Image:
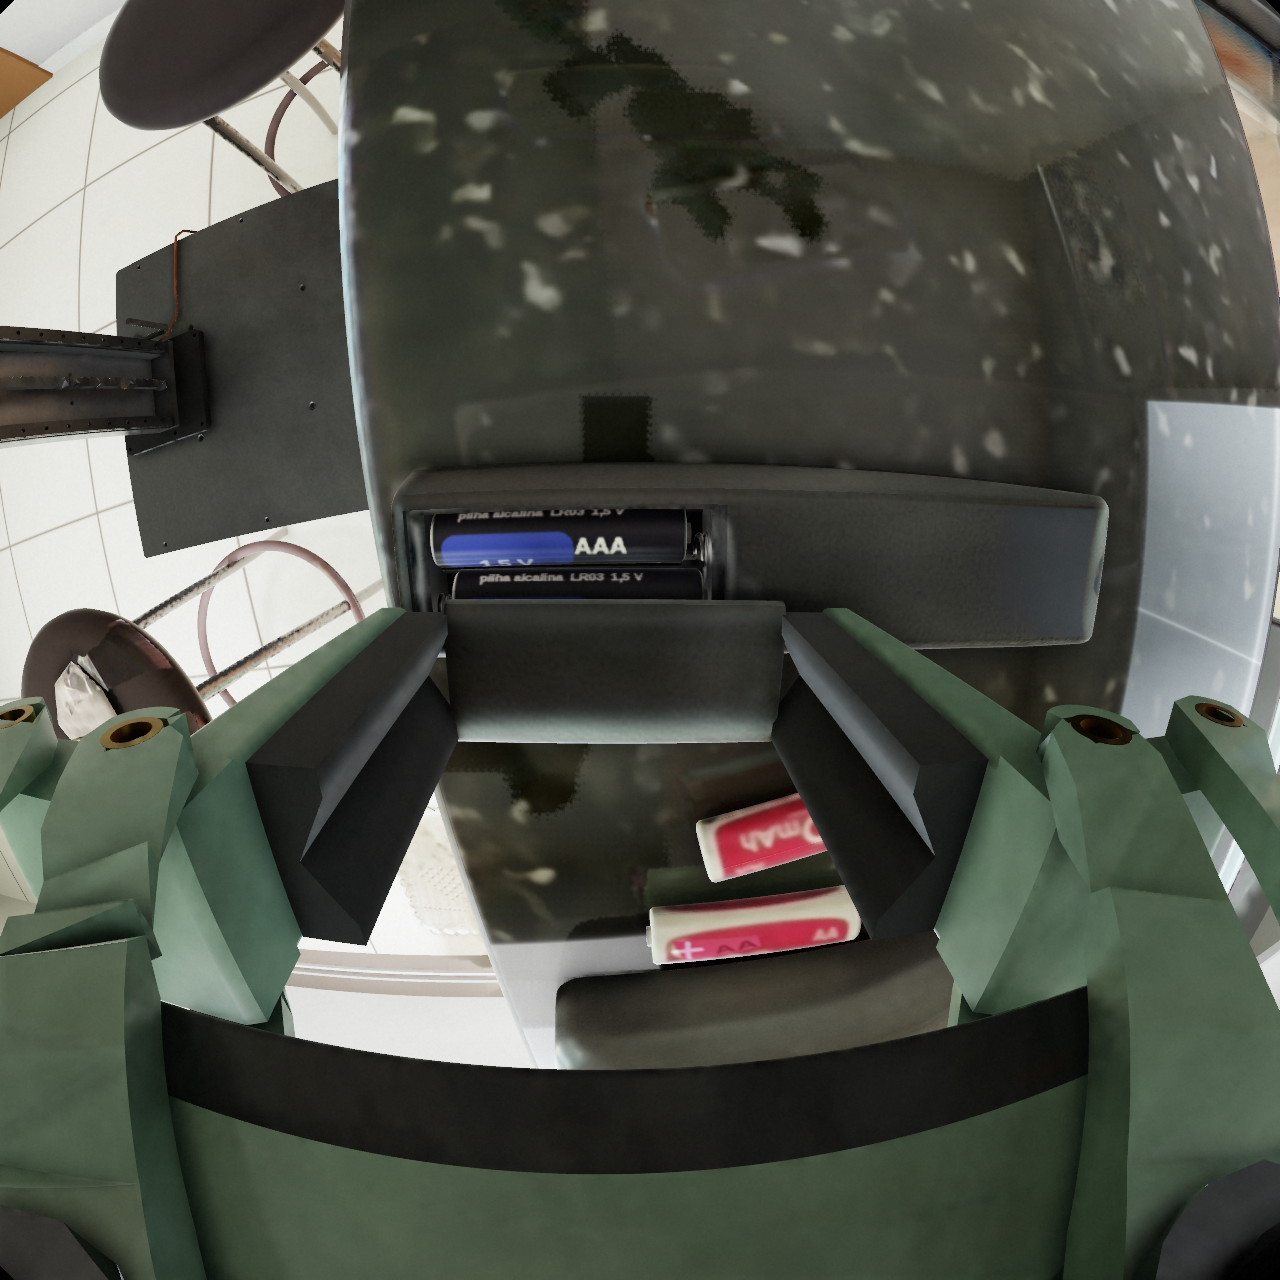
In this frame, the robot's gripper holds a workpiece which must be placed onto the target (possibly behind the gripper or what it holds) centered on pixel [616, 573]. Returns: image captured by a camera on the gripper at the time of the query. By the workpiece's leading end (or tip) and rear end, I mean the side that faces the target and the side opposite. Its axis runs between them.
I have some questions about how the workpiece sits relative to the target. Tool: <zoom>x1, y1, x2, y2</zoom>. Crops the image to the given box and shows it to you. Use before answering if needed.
<zoom>160, 210, 900, 950</zoom>
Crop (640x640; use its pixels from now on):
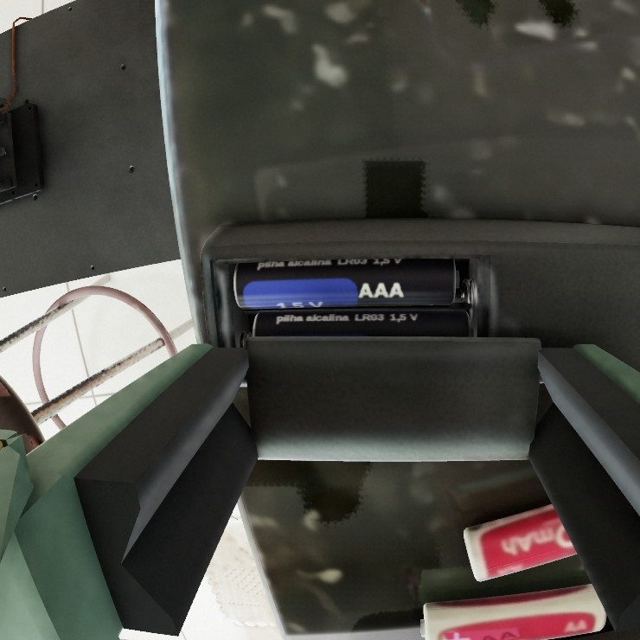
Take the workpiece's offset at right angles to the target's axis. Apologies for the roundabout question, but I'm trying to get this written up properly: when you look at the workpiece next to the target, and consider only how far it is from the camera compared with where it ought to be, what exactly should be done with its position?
Move it closer to the camera
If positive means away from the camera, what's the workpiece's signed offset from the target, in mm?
+14.8 mm
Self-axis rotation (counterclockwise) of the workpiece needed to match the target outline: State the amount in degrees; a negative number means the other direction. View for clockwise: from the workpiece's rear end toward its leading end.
1
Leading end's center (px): (393,400)
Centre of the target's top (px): (394,314)
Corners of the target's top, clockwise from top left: (196,246), (591,243), (580,383), (209,387)
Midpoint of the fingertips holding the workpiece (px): (393,395)
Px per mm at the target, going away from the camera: 5.2
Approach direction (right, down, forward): [-0.04, -0.31, 0.95]
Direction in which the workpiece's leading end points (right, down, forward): [-0.04, -0.30, 0.95]
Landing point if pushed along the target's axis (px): (393,388)
